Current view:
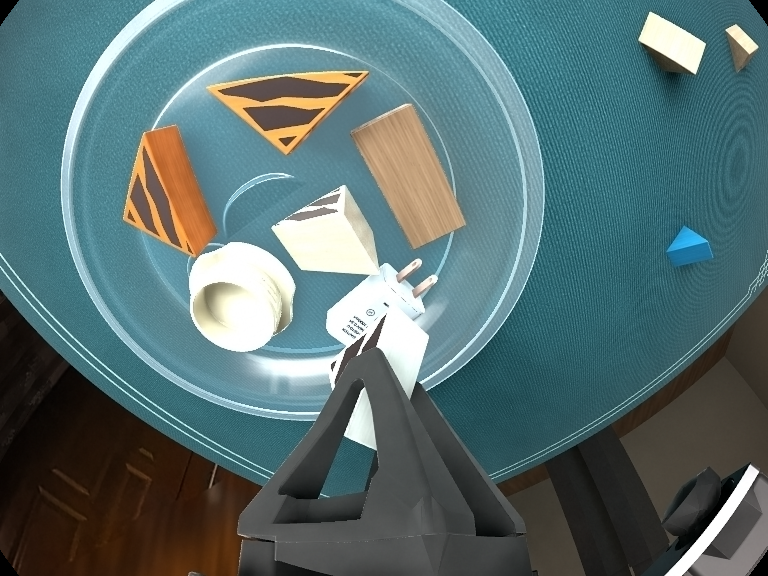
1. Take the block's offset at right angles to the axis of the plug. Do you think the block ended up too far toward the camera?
No
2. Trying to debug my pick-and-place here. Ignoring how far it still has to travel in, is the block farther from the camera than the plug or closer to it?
Farther
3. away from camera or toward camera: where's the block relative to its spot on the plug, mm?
away from camera, 2 mm
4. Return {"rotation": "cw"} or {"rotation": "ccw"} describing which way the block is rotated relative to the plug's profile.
{"rotation": "cw"}
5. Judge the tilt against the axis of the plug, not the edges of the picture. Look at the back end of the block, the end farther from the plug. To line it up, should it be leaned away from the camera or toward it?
Away
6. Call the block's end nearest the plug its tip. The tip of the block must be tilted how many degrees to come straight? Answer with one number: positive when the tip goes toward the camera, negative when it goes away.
+5°
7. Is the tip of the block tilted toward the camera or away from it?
away
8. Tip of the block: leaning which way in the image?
Left
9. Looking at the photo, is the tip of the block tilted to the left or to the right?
To the left.
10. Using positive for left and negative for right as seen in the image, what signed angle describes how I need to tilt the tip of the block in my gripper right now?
-12°
